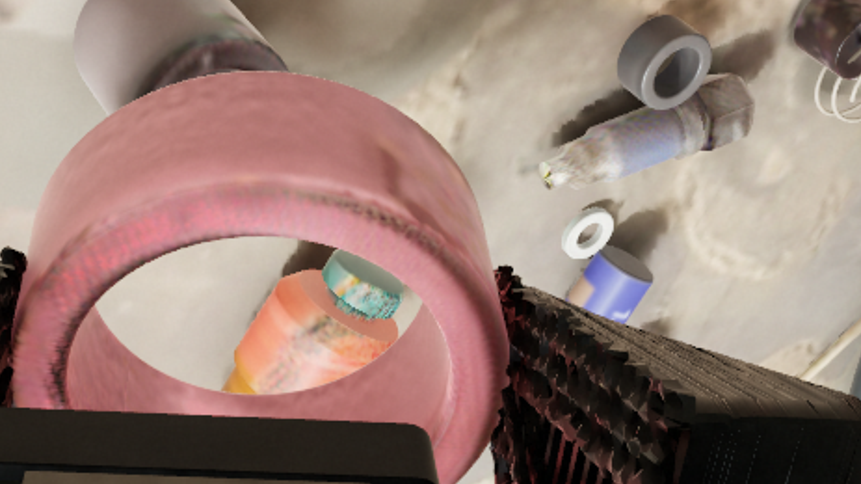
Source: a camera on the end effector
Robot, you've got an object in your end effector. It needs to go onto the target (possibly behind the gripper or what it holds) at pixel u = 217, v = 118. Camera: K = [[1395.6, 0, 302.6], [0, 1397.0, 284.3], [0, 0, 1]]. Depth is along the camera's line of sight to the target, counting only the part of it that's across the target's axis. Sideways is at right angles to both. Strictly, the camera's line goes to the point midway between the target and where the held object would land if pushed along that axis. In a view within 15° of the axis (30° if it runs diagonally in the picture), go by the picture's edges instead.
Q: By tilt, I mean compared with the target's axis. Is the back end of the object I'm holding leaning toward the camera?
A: Yes.
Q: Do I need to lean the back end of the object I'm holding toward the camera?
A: No.
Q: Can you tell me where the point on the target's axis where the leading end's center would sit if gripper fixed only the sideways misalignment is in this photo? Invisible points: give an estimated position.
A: x=268, y=182
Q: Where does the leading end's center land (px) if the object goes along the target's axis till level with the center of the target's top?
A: x=210, y=199
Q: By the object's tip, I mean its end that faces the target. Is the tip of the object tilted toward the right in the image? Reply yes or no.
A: yes
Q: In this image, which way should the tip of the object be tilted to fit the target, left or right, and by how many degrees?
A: Left, 21 degrees
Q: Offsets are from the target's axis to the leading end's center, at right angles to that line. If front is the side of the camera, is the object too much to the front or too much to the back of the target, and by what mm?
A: Too much to the back, 12.8 mm.
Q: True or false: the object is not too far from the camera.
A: False
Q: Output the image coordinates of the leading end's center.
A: x=259, y=265
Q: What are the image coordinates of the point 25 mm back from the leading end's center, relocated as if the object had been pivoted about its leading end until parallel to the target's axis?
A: x=333, y=366
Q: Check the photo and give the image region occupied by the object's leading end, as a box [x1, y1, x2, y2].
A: [31, 67, 482, 426]
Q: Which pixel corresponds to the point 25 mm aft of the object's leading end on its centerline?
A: x=260, y=374
